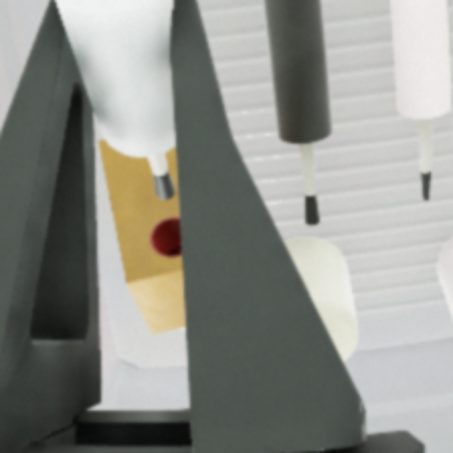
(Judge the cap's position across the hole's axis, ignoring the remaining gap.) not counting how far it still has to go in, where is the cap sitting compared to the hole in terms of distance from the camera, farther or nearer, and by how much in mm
farther, 2.5 mm
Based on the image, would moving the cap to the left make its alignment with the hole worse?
No
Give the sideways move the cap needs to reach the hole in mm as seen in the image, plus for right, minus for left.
-1.8 mm
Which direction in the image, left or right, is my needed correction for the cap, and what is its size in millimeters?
Left, 1.8 mm
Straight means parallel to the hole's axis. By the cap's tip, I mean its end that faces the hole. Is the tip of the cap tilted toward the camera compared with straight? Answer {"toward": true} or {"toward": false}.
{"toward": false}
